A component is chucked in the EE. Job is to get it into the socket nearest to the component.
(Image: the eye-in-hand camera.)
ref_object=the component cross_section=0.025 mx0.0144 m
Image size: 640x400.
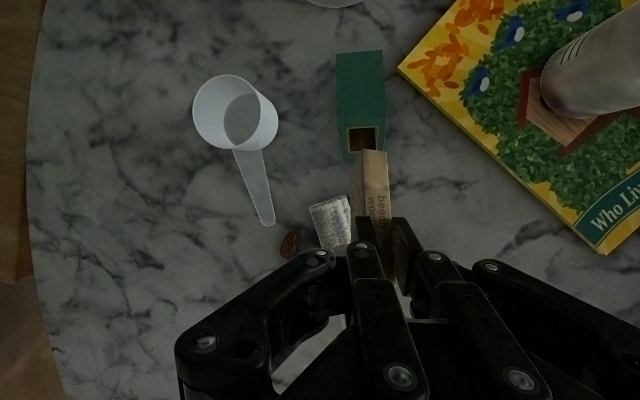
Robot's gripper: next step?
Swing the component's rear end 5° away from the camera, pivoting on its leading end. Turn it 19° counterclockwise, as seen from its rear end. Move the component 2 mm left and 4 mm away from the camera. Then push it straight in.
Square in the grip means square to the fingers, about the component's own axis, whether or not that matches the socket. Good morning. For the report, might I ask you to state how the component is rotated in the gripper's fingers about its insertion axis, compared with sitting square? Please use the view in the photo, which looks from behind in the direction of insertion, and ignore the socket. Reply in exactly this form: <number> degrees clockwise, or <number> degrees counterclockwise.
10 degrees clockwise
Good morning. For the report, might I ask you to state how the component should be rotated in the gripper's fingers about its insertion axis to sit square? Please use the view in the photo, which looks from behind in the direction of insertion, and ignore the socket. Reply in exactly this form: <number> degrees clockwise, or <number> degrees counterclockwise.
10 degrees counterclockwise
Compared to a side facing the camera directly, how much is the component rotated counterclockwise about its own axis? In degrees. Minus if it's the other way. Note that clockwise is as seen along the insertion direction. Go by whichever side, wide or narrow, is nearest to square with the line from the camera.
-20
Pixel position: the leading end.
(367, 161)
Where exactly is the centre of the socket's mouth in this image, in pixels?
(362, 140)
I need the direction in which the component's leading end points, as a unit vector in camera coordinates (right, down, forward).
[0.02, -0.91, 0.42]
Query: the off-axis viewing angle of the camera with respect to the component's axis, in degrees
59°
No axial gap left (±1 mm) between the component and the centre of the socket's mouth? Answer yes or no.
no
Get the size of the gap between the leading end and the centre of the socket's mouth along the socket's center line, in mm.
16 mm
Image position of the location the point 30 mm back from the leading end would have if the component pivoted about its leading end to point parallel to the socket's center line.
(369, 209)
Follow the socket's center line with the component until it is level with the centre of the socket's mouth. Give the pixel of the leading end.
(366, 136)
